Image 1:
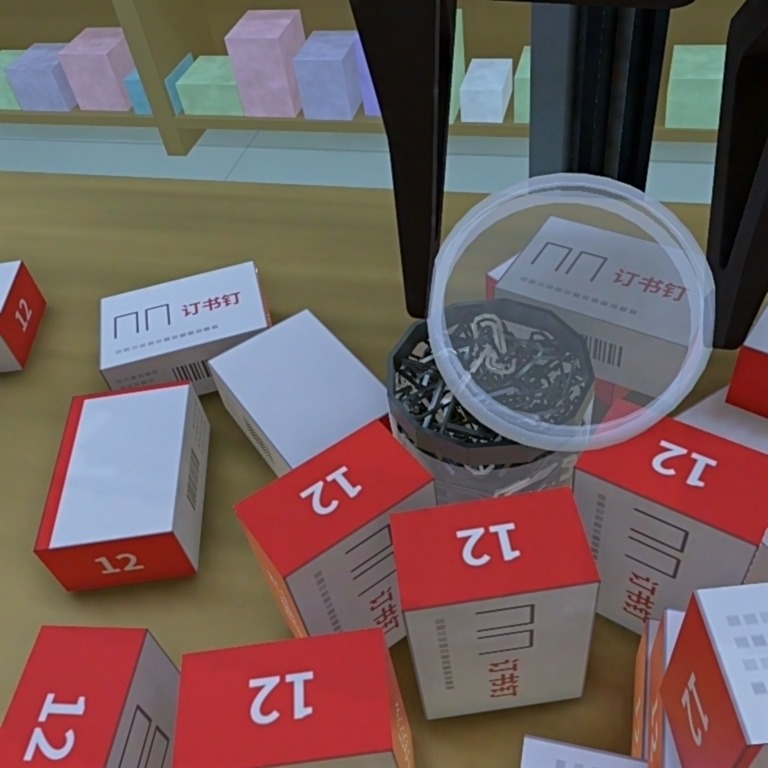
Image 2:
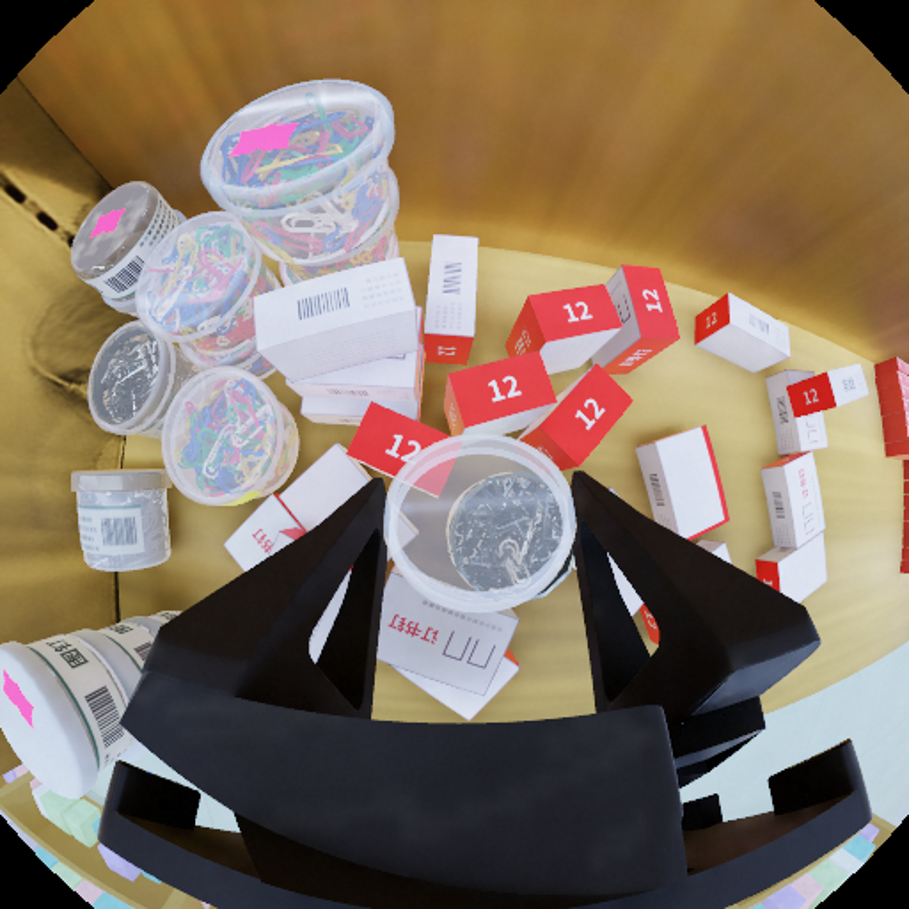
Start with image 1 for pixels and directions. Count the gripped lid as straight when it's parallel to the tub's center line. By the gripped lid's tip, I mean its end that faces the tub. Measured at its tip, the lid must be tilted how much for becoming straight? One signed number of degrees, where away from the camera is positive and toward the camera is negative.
-30°

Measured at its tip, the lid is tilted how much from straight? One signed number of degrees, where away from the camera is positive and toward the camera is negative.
+30°

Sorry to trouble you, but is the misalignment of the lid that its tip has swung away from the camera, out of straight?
Yes

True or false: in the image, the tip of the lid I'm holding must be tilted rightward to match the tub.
True

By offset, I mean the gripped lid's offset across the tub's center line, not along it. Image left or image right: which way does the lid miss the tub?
Image right

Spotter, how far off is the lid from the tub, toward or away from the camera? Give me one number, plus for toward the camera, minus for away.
+8.8 mm

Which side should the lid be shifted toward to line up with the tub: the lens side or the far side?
the far side

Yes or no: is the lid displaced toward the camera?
Yes
